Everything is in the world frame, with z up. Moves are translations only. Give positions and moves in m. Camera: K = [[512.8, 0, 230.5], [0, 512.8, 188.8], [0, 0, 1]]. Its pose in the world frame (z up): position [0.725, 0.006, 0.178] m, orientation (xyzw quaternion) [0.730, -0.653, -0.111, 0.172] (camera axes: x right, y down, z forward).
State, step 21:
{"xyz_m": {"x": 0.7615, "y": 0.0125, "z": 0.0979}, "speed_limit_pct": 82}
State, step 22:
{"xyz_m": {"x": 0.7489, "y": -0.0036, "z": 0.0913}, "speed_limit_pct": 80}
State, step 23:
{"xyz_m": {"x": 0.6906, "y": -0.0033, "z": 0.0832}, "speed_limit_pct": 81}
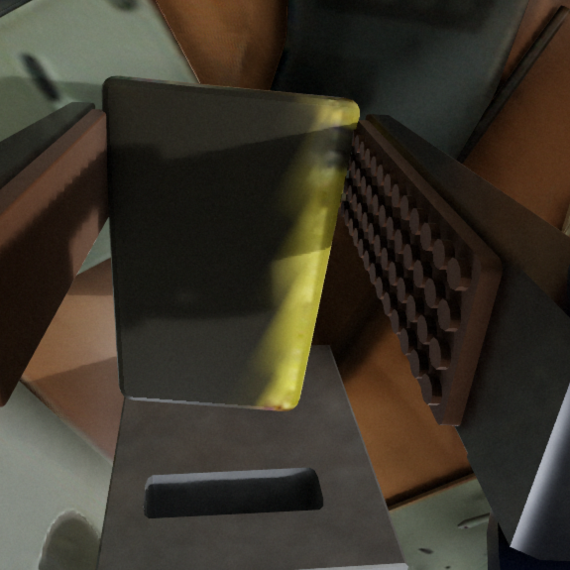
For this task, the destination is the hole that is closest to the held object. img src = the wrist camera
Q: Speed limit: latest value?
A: 81%
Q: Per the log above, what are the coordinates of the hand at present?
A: {"x": 0.6906, "y": -0.0033, "z": 0.0832}
